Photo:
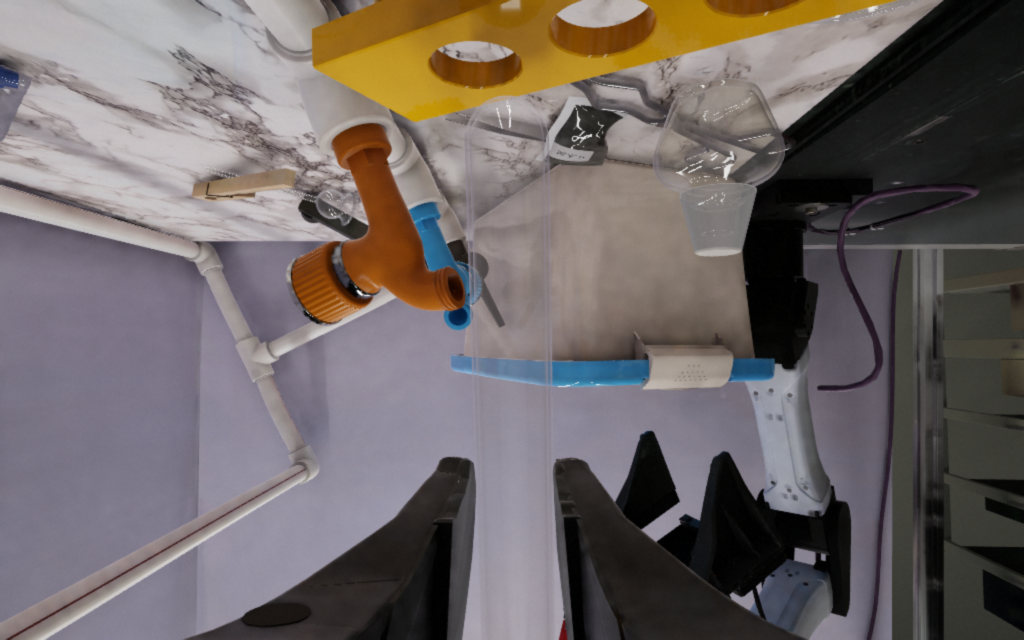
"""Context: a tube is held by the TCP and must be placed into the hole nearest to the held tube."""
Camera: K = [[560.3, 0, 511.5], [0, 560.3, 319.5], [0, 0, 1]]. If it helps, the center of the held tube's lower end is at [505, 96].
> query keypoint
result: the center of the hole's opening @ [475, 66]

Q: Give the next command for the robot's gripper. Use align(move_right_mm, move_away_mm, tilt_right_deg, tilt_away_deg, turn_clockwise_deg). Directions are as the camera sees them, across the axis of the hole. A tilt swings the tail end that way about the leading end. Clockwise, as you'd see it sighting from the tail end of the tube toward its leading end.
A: align(-7.1, 5.3, -2, -11, 0)
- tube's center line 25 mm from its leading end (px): [508, 207]
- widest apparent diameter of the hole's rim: 92 px
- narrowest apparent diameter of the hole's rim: 46 px
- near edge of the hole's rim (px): [474, 41]
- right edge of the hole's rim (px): [522, 67]
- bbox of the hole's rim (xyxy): [429, 41, 521, 87]
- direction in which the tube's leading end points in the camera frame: [-0.02, -0.99, -0.14]
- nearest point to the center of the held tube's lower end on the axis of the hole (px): [475, 106]
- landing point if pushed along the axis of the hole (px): [506, 56]
